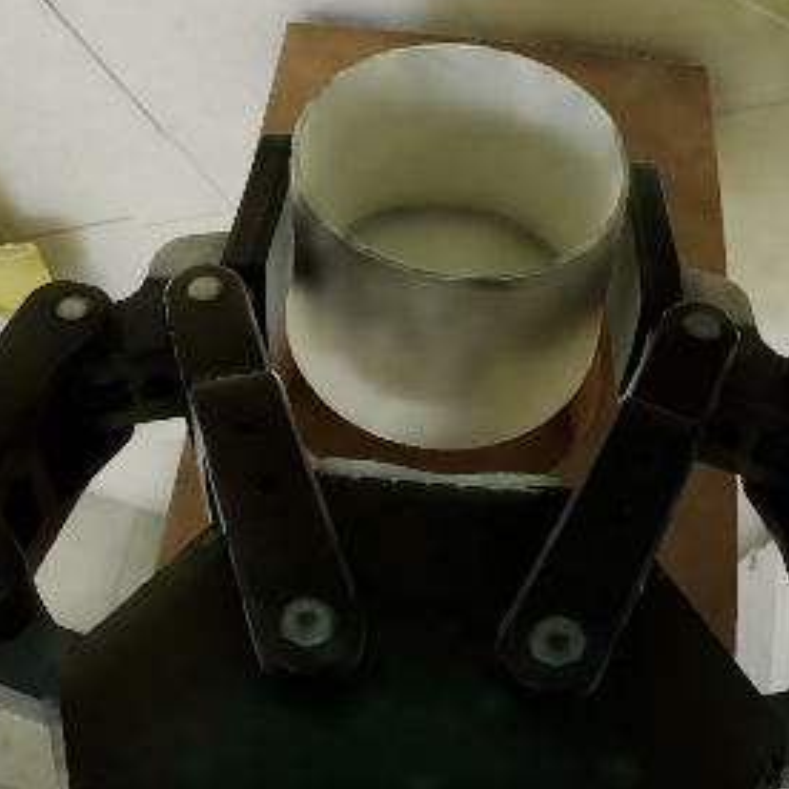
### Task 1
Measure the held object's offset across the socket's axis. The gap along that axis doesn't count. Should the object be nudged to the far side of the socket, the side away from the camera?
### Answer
No
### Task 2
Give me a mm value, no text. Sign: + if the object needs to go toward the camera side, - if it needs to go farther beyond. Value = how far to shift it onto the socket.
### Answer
5.7
